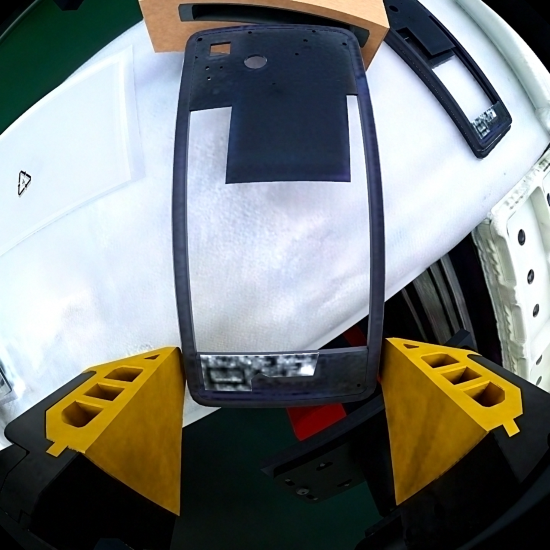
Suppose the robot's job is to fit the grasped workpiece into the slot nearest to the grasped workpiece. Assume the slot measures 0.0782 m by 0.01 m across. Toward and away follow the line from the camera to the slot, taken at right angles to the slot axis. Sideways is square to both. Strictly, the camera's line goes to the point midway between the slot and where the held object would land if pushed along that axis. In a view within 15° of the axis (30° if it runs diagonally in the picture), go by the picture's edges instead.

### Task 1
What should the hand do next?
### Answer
Tilt the grasped workpiece's tail end 16 degrees left and 7 degrees towards the camera, pivoting on its leading end. Roll it 4 degrees clockwise, as seen from its tail end. Move the grasped workpiece 2.7 mm left. Then slide it straight in.

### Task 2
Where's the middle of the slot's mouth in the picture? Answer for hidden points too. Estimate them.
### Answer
[271, 16]

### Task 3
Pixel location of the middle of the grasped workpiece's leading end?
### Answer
[271, 27]

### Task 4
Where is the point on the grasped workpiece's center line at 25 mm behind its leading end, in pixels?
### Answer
[273, 64]

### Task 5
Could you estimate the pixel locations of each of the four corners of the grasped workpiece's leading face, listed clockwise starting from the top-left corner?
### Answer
[193, 30], [349, 27], [346, 37], [197, 39]

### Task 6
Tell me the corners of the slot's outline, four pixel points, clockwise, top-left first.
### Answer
[190, 4], [356, 27], [350, 42], [193, 19]

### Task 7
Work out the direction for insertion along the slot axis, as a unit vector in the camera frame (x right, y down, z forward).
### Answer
[0.18, -0.98, 0.10]

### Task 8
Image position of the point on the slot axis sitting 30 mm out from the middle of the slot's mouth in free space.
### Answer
[256, 45]

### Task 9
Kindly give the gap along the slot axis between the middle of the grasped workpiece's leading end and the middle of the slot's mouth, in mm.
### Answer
9.8

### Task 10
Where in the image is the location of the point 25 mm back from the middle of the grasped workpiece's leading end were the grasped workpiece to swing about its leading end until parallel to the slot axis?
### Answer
[259, 54]

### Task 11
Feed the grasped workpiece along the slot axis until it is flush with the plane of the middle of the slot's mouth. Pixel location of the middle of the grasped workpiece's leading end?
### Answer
[275, 19]

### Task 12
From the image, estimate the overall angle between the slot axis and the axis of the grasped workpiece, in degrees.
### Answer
17
